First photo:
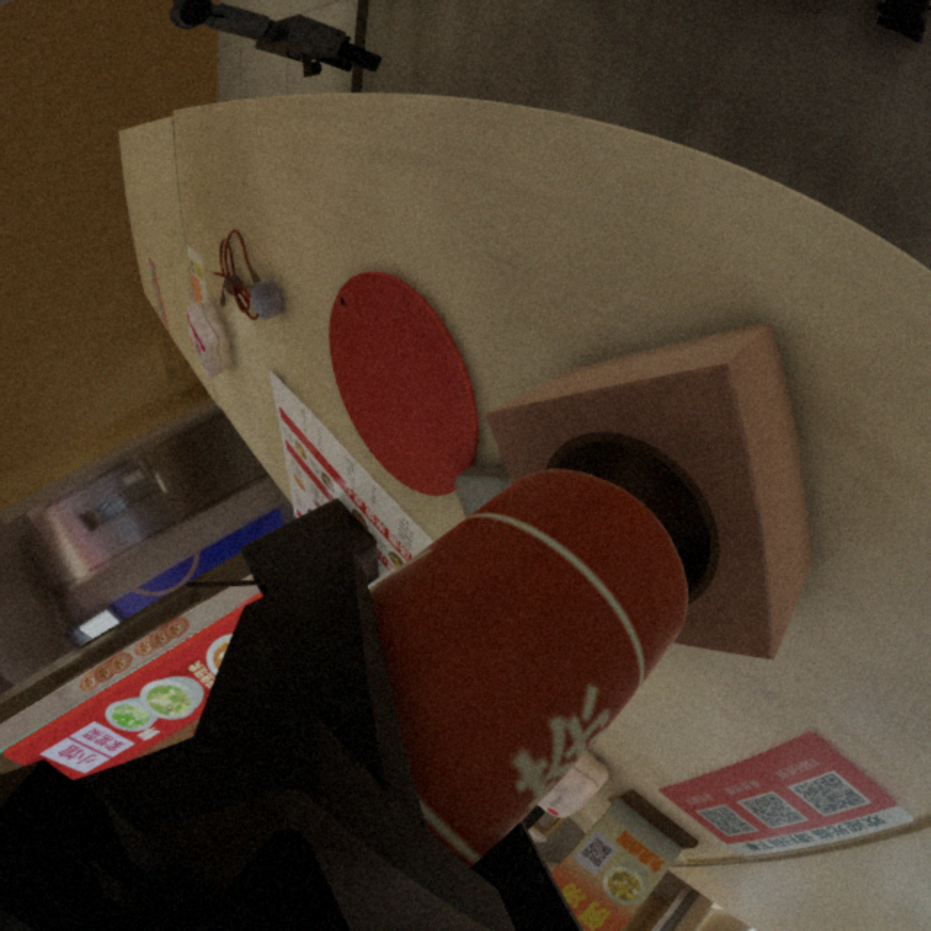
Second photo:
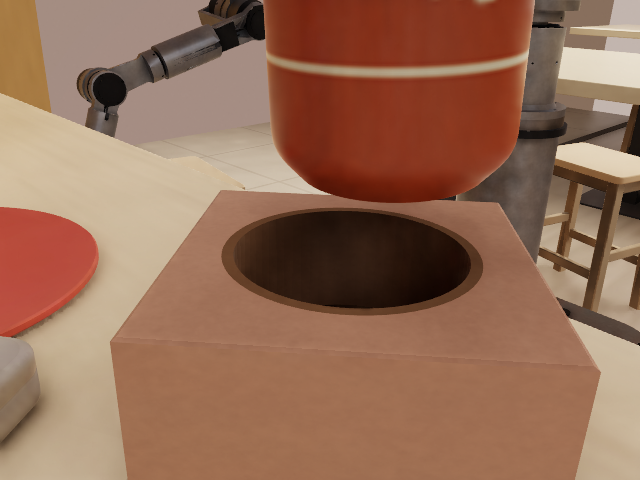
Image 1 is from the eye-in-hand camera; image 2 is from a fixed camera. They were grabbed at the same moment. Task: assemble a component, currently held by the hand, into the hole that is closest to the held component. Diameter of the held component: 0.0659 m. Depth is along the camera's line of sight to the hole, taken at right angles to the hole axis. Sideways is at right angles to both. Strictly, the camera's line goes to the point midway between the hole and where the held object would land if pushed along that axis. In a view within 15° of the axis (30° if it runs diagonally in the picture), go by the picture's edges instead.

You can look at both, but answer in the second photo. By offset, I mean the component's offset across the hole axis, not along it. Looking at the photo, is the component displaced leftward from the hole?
No

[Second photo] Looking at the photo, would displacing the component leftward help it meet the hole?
Yes

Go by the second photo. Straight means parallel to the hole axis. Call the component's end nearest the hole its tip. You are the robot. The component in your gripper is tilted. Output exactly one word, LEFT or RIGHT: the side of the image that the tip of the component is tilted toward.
RIGHT

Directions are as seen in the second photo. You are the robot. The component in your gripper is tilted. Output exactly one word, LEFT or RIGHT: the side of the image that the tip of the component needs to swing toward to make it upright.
LEFT

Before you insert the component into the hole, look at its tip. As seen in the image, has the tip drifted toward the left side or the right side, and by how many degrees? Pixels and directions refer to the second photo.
The right side, 2 degrees

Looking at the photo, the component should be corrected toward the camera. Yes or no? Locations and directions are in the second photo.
Yes

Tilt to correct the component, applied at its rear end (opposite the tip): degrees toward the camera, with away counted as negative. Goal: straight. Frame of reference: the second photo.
-3°
